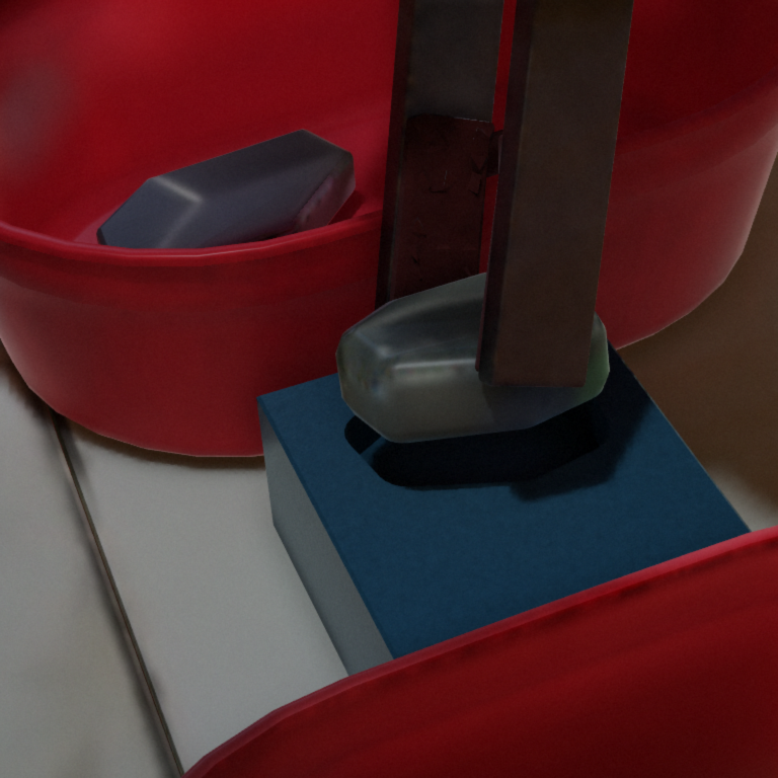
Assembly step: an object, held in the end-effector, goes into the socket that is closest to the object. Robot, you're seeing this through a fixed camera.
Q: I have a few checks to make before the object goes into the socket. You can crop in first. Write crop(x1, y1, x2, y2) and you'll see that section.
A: crop(230, 190, 700, 660)
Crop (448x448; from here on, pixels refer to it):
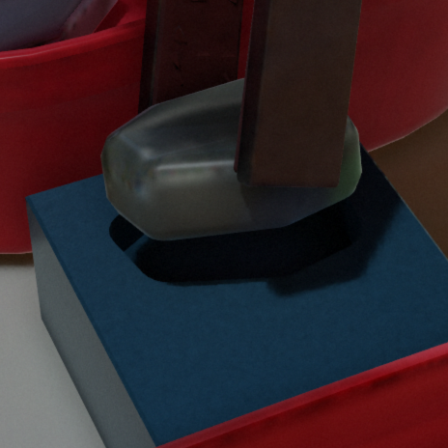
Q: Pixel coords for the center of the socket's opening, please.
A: x=235, y=223
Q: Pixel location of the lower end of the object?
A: x=236, y=199
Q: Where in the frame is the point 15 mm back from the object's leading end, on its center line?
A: x=226, y=130
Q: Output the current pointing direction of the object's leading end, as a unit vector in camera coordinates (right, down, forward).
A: [0.14, 0.85, 0.51]
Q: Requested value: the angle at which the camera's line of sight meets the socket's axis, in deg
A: 48 degrees
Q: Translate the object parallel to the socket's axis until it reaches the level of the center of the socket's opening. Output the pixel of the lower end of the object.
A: x=237, y=243
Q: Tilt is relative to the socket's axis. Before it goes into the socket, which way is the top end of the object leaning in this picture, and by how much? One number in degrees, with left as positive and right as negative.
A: 5°
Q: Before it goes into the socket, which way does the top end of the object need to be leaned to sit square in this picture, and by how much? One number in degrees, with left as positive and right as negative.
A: -5°
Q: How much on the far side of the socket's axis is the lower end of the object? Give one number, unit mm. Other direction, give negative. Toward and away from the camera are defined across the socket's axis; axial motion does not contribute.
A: -6
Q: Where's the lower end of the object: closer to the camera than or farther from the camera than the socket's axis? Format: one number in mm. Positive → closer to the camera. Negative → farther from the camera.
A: 6
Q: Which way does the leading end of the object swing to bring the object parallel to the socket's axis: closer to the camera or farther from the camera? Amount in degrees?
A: Farther, 10 degrees
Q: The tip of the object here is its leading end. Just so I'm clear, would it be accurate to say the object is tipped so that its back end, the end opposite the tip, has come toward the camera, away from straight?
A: No
